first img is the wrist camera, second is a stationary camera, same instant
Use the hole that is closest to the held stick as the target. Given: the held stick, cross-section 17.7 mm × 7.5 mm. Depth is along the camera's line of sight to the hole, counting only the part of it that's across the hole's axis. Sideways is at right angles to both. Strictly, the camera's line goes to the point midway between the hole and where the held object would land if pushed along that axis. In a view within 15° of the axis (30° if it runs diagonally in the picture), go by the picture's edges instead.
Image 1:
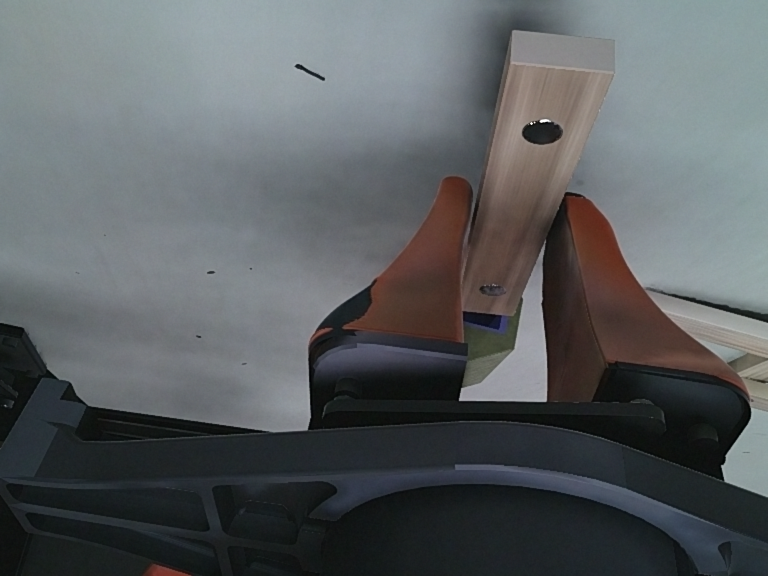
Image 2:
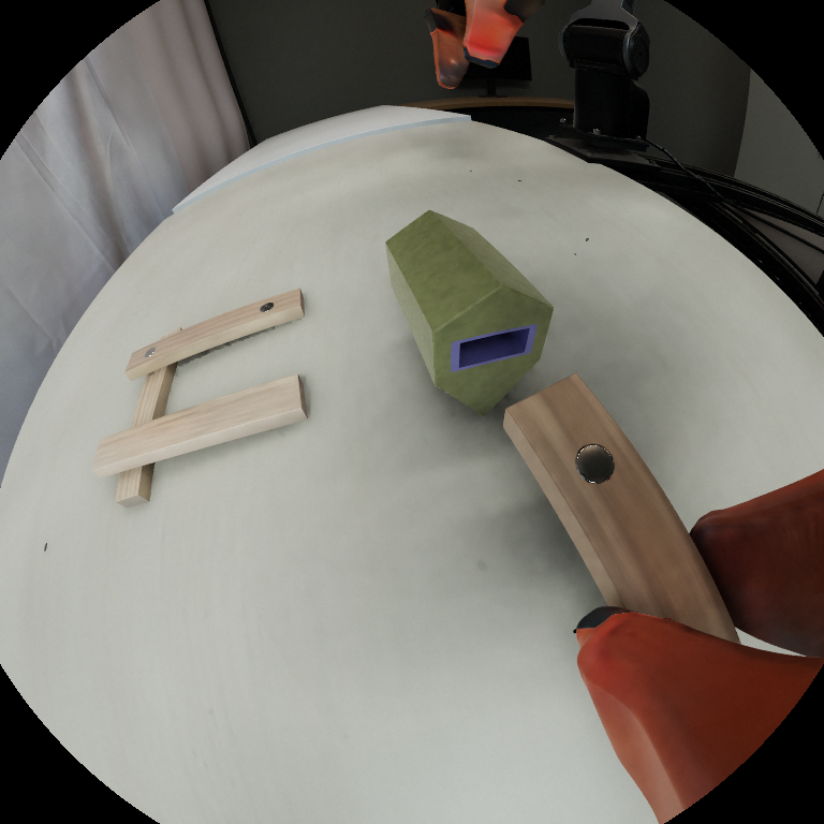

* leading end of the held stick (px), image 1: (485, 302)
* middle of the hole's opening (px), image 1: (474, 311)
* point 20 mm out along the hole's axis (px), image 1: (488, 290)
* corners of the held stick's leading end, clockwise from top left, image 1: (457, 288), (514, 295), (513, 317), (455, 310)
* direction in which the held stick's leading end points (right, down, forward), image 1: [0.01, 0.41, 0.91]
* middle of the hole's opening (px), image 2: (494, 347)
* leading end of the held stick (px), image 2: (539, 398)
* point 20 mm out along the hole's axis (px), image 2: (533, 410)
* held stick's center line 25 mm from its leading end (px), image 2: (610, 503)
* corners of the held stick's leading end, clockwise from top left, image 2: (504, 407), (576, 371), (568, 391), (501, 426)
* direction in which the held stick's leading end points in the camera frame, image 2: [-0.38, -0.75, 0.53]
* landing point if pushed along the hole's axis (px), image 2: (497, 334)
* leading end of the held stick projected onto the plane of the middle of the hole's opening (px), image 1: (470, 323)

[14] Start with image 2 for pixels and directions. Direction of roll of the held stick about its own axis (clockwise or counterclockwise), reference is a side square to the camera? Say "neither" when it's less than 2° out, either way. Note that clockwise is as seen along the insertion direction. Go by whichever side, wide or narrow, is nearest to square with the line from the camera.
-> clockwise

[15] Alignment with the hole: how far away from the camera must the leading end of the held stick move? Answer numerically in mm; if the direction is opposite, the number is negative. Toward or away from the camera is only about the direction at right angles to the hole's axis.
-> 3.5

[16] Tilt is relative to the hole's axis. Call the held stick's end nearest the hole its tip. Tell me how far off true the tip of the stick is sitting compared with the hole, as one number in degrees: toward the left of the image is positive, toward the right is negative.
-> 5°

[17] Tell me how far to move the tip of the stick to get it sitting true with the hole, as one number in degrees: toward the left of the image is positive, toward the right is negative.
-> -5°

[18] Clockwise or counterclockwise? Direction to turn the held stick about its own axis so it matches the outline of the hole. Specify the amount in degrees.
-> clockwise, 6°

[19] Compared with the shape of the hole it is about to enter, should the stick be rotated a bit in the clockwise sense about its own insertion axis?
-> Yes

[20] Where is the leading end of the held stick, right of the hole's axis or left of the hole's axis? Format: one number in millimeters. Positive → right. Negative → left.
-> 2.4

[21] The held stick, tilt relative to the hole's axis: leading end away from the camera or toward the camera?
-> toward
